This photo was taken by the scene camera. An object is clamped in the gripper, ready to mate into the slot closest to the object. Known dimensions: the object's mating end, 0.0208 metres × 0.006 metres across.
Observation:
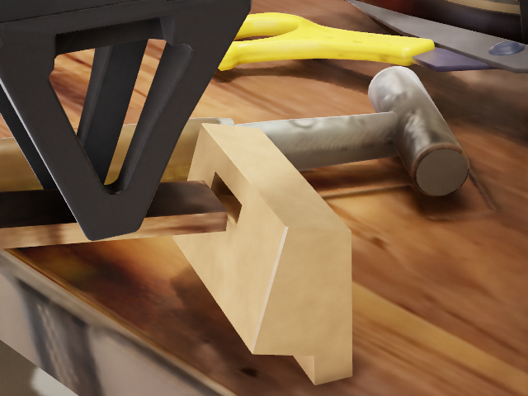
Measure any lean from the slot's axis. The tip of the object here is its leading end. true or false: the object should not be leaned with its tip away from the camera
false
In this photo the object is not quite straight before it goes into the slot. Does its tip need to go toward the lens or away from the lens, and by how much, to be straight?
Away from the lens, 2°
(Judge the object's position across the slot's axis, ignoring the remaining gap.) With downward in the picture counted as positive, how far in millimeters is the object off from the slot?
+1.9 mm
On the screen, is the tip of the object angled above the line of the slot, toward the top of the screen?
Yes
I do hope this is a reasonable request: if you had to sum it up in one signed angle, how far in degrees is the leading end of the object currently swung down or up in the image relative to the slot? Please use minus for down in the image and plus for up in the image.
+7°
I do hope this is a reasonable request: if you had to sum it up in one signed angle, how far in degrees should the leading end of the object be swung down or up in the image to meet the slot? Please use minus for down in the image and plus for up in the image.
-7°
